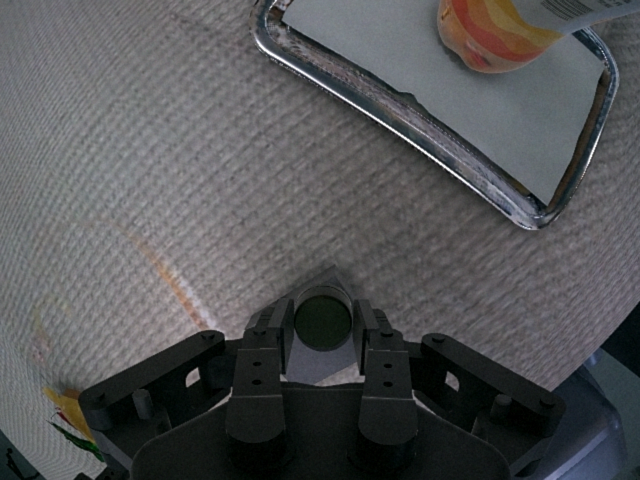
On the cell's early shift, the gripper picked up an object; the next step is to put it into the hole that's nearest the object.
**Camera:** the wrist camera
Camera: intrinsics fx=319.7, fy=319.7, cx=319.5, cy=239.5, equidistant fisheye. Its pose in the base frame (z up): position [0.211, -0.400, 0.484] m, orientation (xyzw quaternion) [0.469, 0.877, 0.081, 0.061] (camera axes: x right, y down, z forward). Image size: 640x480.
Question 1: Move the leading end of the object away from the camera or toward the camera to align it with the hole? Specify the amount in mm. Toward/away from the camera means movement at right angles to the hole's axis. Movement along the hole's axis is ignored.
Away, 19.6 mm

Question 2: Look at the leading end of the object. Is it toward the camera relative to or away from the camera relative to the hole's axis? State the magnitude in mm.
Toward, 19.6 mm

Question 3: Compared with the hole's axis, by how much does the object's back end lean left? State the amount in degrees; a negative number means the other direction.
0

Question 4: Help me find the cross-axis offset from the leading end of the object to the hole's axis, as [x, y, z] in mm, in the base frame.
[16.4, 10.8, 0.0]

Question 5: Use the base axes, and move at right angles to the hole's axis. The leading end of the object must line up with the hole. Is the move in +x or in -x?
+x

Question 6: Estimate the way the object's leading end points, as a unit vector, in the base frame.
[0.01, 0.00, -1.00]

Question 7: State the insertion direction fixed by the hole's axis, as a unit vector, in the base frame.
[0.00, 0.00, -1.00]

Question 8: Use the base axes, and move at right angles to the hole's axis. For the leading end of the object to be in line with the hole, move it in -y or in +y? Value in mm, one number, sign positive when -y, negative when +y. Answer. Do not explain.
-10.8
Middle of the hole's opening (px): (323, 327)
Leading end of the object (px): (323, 309)
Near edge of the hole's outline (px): (324, 301)
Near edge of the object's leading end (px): (324, 282)
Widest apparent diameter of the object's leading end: 57 px
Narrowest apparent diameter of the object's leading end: 51 px
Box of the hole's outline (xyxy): [295, 301, 352, 351]
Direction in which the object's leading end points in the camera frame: [0.02, -0.20, 0.98]
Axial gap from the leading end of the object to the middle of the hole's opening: 15.8 mm
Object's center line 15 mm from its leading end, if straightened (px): (322, 321)
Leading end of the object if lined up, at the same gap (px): (323, 339)
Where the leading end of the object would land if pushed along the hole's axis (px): (323, 298)
